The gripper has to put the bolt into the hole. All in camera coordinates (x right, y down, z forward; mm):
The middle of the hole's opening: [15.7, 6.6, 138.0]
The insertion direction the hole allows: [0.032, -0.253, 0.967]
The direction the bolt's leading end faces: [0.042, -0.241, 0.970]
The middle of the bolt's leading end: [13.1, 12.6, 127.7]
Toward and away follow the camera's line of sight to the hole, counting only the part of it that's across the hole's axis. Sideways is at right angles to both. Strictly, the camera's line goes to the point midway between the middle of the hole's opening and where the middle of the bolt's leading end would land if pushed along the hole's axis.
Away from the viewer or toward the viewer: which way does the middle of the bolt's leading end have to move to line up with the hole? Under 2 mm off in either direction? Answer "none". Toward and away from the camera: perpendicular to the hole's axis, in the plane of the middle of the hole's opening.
Toward
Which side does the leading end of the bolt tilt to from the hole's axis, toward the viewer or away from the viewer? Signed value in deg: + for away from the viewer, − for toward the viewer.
0.8
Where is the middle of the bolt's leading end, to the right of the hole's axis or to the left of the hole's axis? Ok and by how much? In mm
3.0 mm left
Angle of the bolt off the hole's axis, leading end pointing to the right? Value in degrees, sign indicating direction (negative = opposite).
0.4
